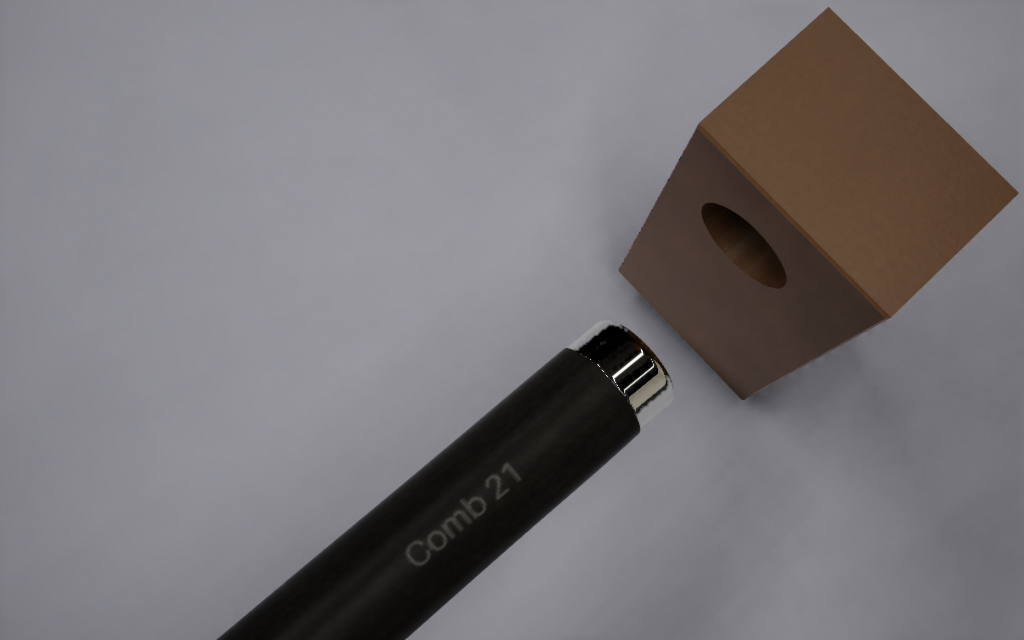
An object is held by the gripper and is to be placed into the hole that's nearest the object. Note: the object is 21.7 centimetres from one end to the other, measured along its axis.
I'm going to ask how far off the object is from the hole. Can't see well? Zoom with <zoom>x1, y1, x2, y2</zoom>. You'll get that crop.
<zoom>270, 60, 850, 640</zoom>
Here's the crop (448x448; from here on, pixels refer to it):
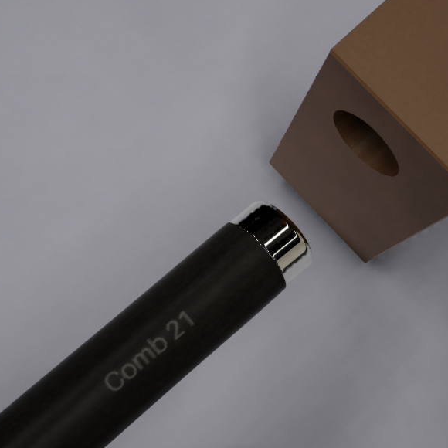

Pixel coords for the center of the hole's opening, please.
[365, 143]

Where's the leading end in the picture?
[286, 230]

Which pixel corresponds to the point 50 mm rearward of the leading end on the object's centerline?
[111, 380]

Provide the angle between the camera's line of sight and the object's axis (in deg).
70°

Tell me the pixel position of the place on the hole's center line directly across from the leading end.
[281, 221]

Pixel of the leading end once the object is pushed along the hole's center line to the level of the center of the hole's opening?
[368, 153]

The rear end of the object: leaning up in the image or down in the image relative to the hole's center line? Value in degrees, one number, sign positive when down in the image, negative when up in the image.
-2

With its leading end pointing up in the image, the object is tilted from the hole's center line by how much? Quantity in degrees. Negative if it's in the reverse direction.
-2

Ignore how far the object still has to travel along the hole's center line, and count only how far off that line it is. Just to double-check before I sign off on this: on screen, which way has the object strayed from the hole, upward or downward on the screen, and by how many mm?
Downward, 2.0 mm

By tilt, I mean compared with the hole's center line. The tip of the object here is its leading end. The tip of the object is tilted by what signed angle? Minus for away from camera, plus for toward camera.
-7°

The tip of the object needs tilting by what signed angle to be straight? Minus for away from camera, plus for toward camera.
+7°

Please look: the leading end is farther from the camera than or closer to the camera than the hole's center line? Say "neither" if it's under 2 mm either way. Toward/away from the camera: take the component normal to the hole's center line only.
farther
